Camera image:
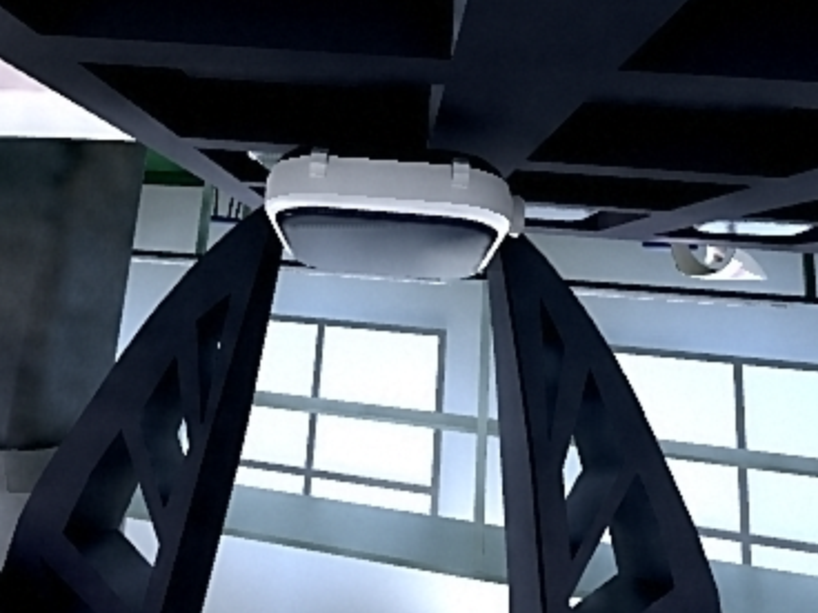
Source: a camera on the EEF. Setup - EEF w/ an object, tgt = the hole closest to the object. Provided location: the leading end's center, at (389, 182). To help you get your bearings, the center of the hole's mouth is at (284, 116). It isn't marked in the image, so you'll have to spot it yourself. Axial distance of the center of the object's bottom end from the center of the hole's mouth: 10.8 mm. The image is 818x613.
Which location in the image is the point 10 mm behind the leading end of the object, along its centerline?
(385, 240)
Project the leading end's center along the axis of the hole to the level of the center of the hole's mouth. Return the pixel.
(394, 121)
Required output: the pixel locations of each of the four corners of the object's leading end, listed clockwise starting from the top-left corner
(279, 131), (505, 147), (472, 221), (305, 208)
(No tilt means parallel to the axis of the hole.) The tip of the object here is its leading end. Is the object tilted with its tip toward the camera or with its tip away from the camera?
It's tilted 10° with its tip away from the camera.
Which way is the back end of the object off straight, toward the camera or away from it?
Toward the camera, by 10°.
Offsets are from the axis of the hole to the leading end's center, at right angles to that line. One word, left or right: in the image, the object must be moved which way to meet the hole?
left
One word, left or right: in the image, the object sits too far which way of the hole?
right
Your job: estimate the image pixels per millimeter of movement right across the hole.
5.6
